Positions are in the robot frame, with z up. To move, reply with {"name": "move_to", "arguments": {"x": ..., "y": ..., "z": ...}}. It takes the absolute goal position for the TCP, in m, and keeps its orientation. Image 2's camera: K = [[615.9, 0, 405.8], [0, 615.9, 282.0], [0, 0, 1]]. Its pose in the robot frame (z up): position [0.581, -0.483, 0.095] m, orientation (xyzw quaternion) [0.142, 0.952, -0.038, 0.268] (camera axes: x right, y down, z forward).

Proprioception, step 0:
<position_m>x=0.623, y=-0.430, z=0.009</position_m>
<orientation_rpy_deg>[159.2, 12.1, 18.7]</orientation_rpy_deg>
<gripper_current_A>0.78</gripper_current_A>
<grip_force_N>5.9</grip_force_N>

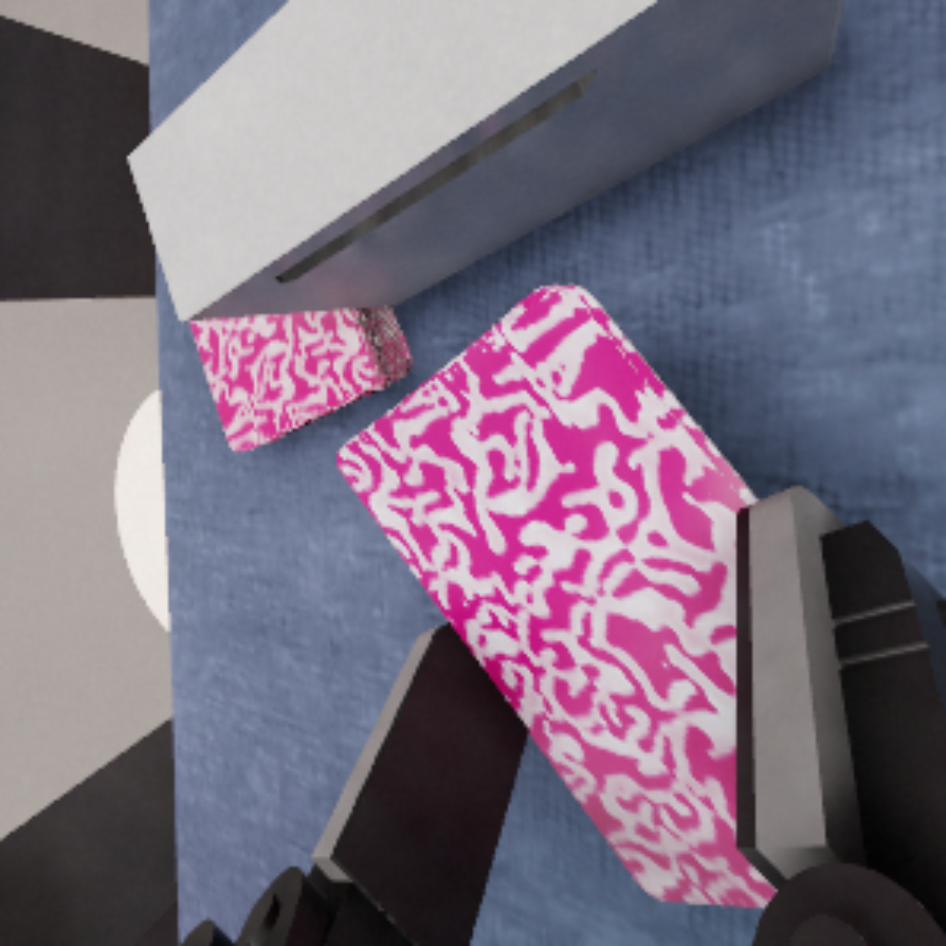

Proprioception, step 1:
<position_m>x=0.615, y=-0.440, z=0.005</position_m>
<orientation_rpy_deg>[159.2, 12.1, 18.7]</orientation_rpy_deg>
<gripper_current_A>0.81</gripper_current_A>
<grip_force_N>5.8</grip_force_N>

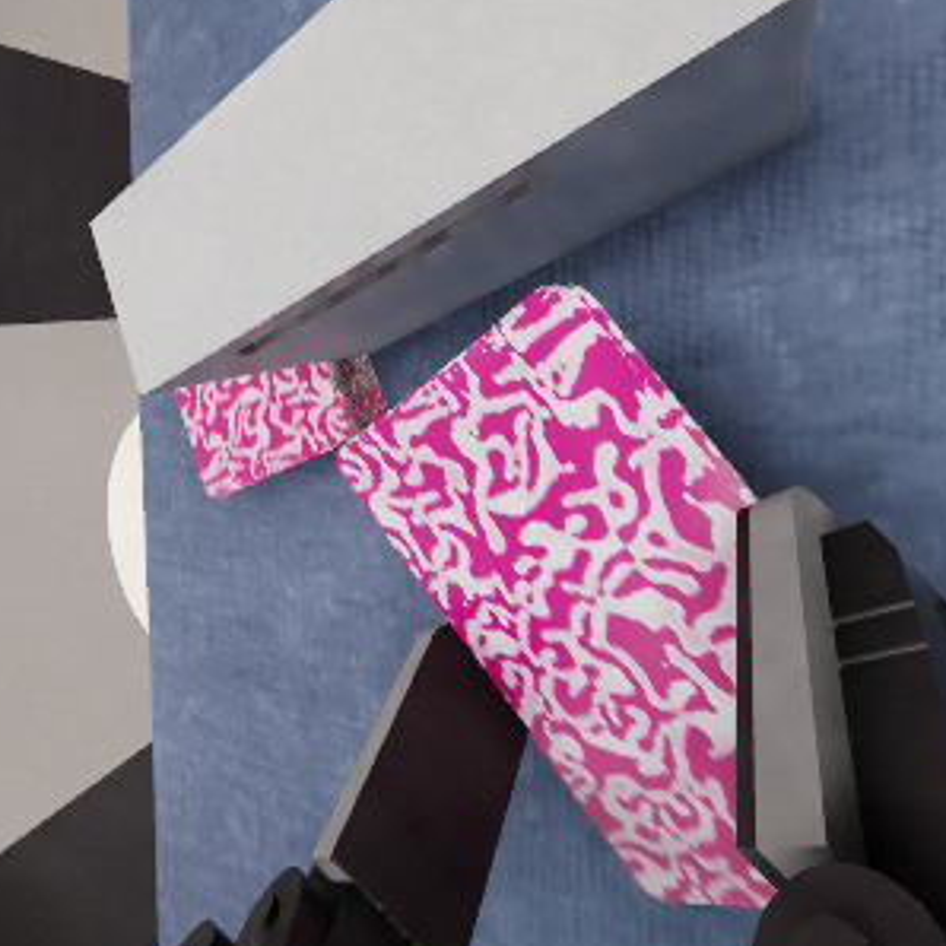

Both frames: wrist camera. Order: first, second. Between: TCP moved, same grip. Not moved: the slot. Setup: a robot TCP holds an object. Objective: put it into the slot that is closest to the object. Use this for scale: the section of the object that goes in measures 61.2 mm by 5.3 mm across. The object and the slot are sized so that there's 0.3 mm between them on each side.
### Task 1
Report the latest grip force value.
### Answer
5.8 N
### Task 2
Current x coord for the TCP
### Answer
0.615 m
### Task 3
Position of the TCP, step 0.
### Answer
x=0.623, y=-0.430, z=0.009
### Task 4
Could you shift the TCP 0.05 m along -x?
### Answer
{"name": "move_to", "arguments": {"x": 0.565, "y": -0.440, "z": 0.005}}
